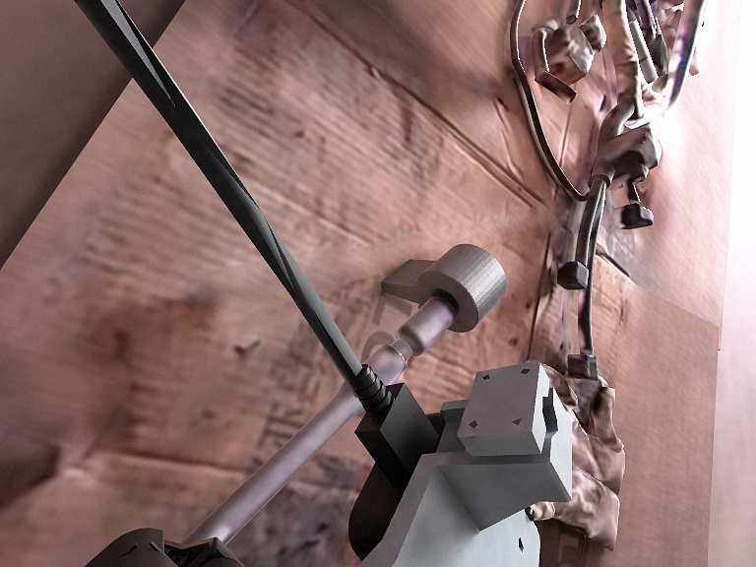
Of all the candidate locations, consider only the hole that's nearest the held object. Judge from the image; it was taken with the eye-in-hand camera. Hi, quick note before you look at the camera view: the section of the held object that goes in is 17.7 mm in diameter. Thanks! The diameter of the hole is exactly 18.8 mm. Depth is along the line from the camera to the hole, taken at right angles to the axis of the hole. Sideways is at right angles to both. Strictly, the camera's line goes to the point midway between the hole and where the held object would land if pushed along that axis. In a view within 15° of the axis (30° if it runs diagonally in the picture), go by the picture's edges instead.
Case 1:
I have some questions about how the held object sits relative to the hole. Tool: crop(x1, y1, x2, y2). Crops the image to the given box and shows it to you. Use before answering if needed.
crop(370, 270, 480, 380)
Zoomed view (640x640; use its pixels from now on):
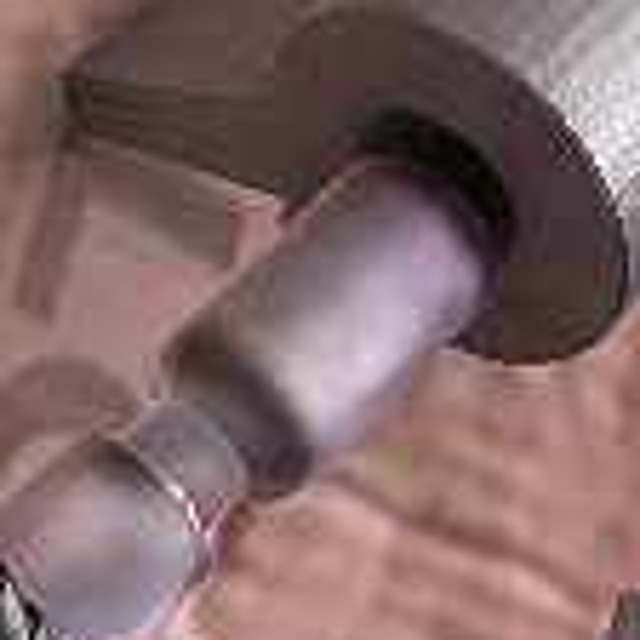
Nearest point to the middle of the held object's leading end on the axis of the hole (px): (410, 213)

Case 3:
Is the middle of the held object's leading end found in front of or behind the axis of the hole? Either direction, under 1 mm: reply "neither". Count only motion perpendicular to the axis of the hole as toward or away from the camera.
neither
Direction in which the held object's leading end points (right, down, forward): [0.70, -0.57, 0.44]
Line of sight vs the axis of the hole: 53°
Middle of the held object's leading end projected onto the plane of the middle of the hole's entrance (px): (447, 205)

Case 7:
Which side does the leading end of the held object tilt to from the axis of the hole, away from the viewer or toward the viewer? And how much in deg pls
Toward, 5°
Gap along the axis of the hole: 3.5 mm
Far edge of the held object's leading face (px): (391, 260)
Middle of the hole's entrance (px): (432, 193)
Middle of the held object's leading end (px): (425, 226)
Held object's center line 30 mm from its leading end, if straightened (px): (224, 424)
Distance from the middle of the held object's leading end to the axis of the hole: 1.8 mm
